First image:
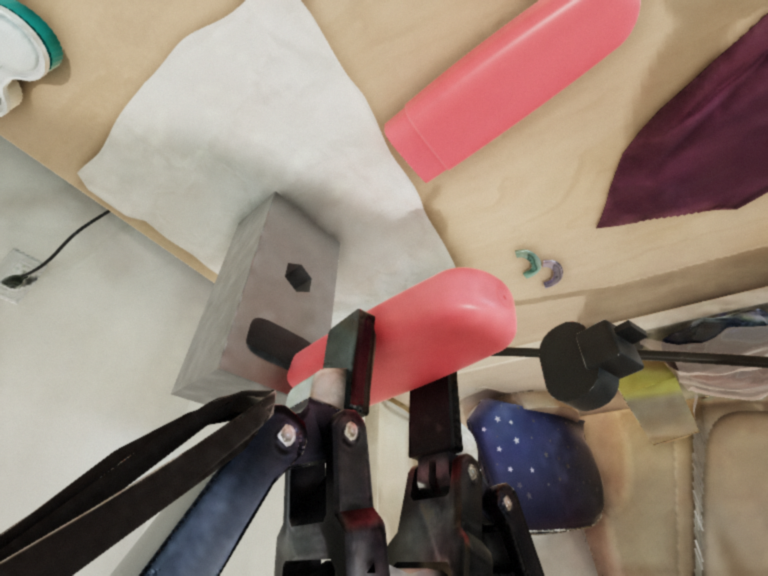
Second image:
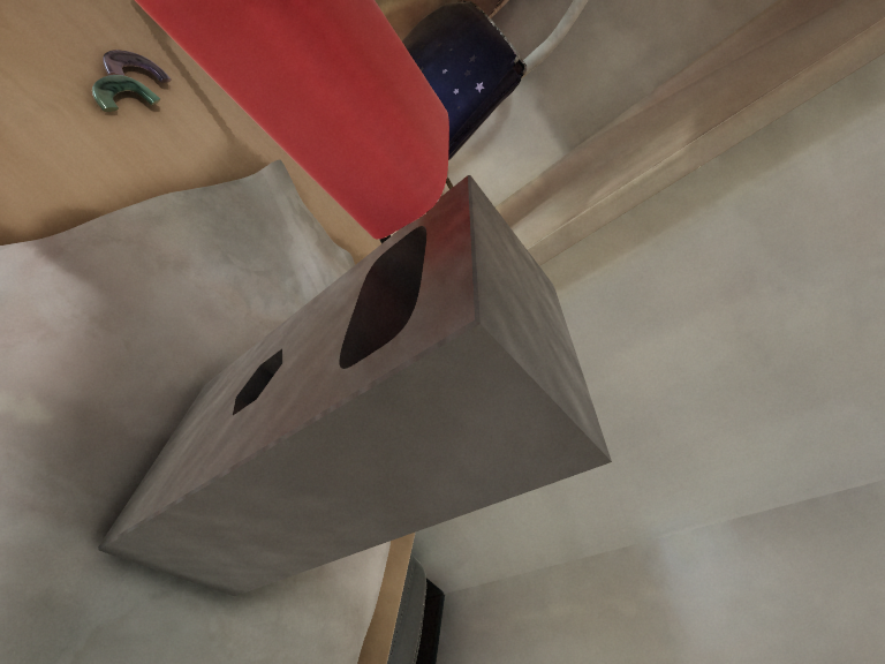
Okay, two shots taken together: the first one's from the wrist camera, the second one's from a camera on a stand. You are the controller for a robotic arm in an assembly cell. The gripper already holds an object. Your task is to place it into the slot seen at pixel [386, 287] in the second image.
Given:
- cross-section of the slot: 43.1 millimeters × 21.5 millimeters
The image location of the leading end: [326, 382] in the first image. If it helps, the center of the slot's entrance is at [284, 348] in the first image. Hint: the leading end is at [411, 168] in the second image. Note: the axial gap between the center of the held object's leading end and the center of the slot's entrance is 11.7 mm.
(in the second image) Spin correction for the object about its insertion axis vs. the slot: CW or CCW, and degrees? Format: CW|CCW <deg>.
CCW 7
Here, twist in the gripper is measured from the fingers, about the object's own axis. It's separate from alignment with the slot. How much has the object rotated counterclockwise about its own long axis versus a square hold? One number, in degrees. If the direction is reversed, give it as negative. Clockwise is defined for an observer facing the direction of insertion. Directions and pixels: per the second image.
-4
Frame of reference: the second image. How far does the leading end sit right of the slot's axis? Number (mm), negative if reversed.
21.9
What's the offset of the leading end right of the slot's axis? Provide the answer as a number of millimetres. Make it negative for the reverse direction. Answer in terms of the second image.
21.9
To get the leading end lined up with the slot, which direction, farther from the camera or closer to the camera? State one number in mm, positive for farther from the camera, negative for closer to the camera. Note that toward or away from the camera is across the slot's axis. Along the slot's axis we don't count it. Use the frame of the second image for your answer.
-13.0
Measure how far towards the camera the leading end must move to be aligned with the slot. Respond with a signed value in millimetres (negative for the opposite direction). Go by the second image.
13.0
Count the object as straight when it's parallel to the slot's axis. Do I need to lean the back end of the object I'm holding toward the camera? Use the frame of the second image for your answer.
No.
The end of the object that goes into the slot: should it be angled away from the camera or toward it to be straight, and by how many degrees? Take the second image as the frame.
Toward the camera, 12°
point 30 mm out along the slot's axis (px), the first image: [324, 327]
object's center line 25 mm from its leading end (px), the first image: [354, 368]
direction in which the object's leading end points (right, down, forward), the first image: [-0.63, 0.43, 0.64]
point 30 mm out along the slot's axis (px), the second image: [271, 178]
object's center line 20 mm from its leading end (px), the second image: [348, 89]
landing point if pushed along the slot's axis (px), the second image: [444, 207]
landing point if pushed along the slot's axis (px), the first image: [310, 389]
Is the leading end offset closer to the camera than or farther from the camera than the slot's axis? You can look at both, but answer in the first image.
farther
